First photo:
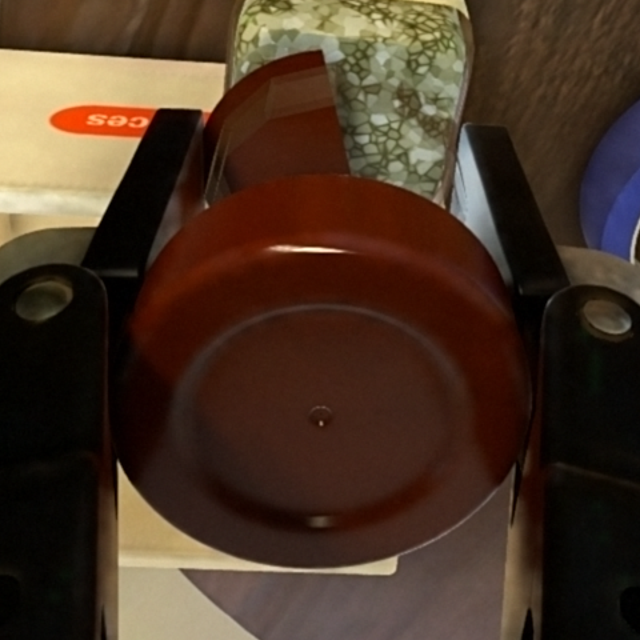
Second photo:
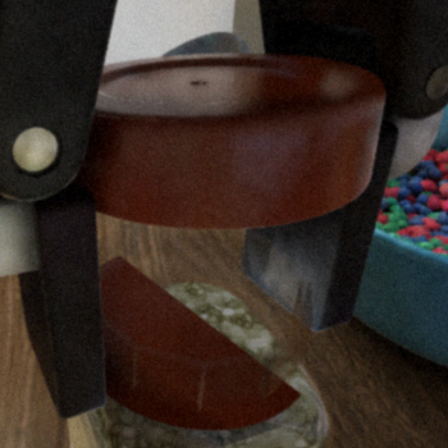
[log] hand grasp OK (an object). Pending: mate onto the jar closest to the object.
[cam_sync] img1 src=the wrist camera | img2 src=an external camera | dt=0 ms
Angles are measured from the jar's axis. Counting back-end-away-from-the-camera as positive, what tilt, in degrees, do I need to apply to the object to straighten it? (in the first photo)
6 degrees
